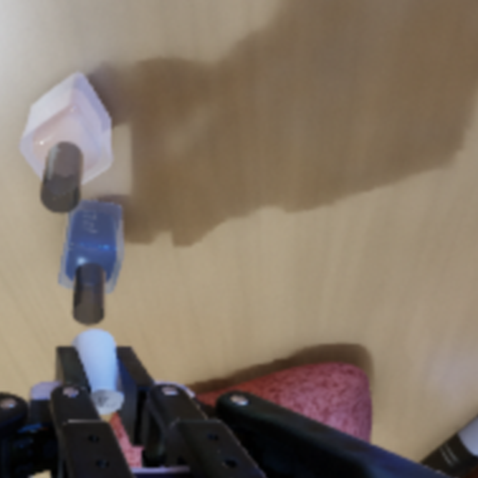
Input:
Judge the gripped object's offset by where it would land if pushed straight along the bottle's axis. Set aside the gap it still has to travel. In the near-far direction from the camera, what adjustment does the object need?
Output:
Move it nearer the camera.
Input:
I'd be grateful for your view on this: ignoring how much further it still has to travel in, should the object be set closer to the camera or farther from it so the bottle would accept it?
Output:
closer
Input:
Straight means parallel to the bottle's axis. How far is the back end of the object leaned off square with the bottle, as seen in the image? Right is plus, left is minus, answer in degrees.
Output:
7.9°
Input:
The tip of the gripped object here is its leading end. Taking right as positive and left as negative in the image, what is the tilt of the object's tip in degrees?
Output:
-7.9°
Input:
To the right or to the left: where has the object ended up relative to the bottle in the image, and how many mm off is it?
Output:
To the right, 2.0 mm
